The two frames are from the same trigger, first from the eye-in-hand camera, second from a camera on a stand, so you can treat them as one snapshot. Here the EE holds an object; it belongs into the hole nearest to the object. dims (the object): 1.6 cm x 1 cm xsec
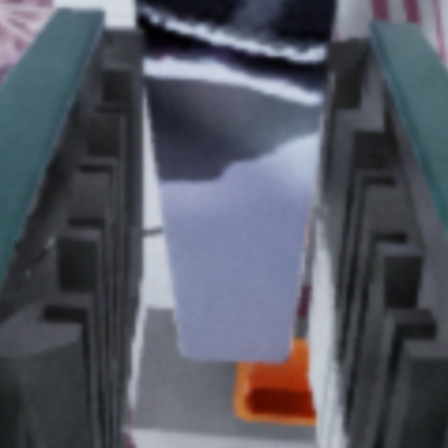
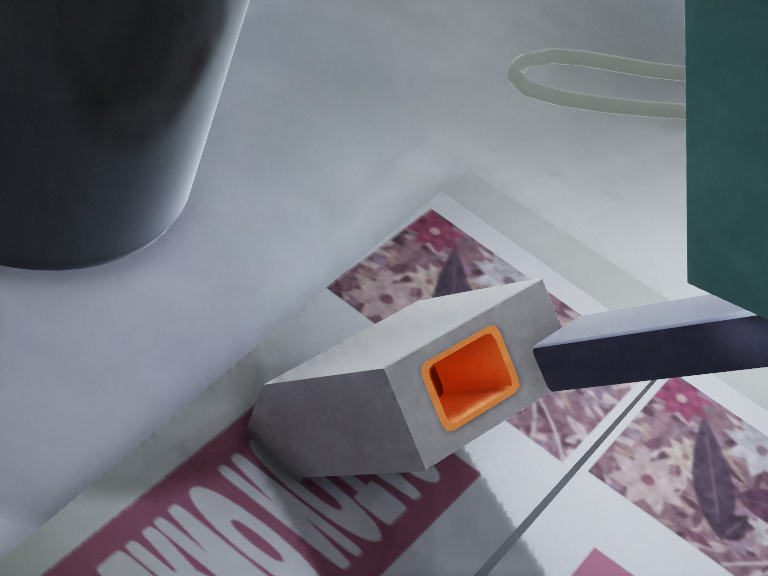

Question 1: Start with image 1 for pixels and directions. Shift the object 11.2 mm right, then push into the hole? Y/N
Yes. It's already straight, so go ahead.

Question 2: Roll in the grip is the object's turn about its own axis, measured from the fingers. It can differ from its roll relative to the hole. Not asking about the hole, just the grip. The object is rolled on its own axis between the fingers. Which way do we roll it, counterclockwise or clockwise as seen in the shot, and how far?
Counterclockwise, 2°

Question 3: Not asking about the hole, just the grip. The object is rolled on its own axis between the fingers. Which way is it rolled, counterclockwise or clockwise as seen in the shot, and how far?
Clockwise, 2°
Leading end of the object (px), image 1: (236, 331)
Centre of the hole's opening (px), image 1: (304, 381)
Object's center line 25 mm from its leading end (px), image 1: (236, 256)
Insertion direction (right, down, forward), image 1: [-0.02, 0.52, 0.86]
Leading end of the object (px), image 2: (565, 353)
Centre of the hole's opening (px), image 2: (471, 377)
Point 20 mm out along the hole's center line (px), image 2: (536, 369)
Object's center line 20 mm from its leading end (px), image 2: (637, 343)
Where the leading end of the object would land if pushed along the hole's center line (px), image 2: (512, 360)
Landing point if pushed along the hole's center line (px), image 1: (235, 369)

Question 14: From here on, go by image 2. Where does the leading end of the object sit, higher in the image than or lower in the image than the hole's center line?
Higher
